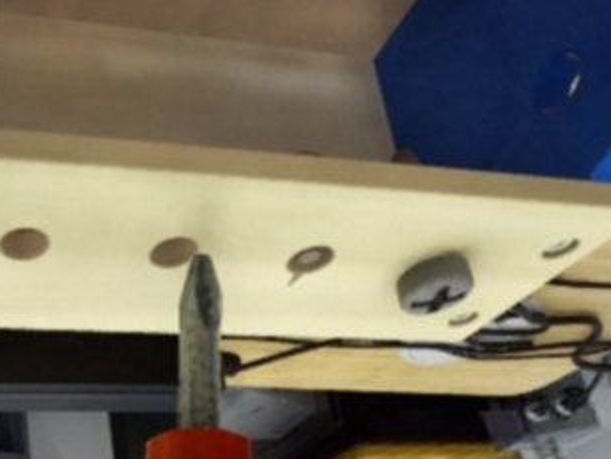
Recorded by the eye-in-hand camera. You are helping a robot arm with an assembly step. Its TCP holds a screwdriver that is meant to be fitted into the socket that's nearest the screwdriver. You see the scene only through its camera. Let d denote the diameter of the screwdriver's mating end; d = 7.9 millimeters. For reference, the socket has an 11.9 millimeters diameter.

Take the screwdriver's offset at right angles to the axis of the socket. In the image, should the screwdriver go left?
Yes
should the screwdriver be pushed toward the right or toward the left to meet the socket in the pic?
toward the left
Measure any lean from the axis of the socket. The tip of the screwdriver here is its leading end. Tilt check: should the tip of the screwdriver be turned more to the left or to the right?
left
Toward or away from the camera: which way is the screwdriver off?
Toward the camera
